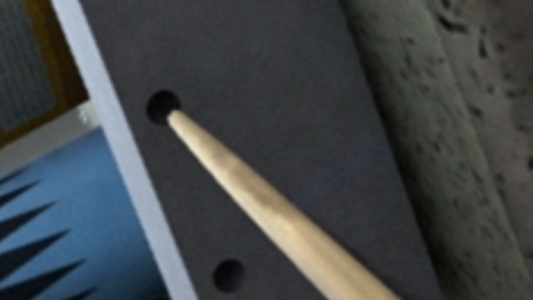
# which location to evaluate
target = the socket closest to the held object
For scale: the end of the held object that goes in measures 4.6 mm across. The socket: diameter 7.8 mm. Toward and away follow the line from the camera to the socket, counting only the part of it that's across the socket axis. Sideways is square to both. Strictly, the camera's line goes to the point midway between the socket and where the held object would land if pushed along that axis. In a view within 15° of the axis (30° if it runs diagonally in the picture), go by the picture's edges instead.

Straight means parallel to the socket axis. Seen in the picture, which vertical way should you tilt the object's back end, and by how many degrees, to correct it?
Up, 5°
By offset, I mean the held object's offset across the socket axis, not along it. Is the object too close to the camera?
Yes.
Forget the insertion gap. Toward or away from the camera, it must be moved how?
Away from the camera
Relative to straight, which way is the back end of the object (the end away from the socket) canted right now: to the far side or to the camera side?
Camera side
